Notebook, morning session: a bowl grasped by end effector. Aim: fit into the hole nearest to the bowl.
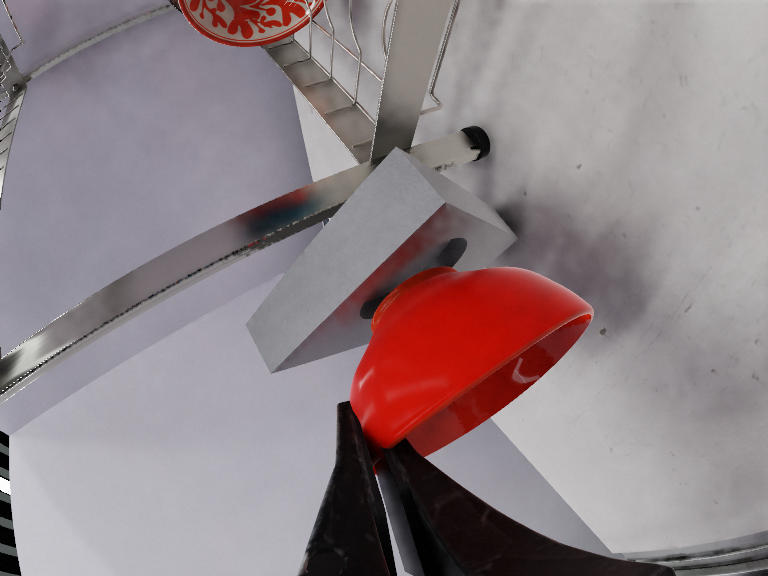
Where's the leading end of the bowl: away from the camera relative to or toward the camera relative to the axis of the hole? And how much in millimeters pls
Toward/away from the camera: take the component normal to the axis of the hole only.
0.6 mm away
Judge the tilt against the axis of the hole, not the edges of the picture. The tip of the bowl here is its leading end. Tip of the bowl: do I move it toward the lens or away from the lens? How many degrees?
Toward the lens, 16°
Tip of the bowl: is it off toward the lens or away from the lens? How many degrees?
Away from the lens, 16°
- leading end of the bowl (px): [416, 304]
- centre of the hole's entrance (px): [415, 280]
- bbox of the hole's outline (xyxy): [359, 238, 467, 319]
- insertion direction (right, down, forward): [-0.54, -0.79, 0.28]
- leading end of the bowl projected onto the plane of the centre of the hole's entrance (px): [405, 288]
